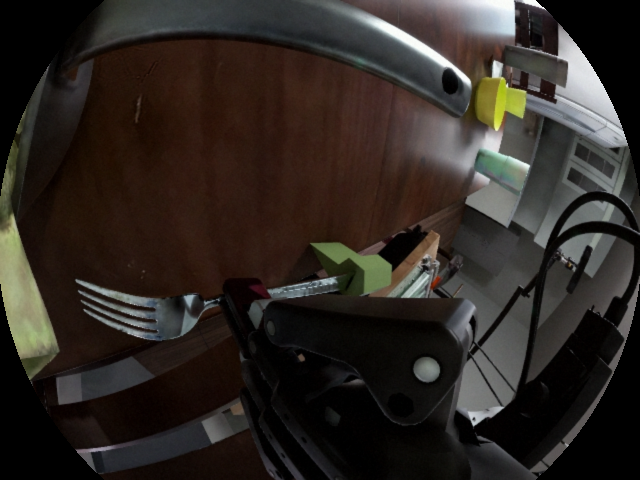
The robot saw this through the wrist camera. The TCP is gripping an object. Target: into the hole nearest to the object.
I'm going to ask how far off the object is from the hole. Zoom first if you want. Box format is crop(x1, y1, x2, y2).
crop(270, 230, 370, 330)
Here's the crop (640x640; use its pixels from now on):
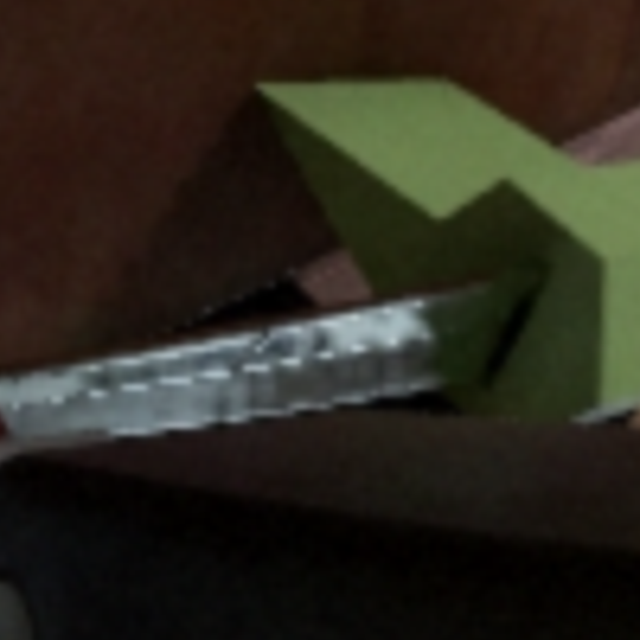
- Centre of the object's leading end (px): [506, 318]
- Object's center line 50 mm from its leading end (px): [235, 372]
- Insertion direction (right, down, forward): [0.73, -0.01, 0.68]
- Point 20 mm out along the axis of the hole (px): [399, 338]
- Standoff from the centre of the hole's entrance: 1.2 mm
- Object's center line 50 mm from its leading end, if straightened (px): [209, 378]
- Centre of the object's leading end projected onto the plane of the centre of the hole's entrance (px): [512, 317]
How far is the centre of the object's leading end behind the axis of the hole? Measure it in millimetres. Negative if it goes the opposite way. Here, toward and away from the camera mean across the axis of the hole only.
-1.5
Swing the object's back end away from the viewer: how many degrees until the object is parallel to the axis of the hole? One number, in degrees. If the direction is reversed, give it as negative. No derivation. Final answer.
5
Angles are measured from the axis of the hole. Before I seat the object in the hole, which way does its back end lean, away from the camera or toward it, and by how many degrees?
Toward the camera, by 5 degrees.
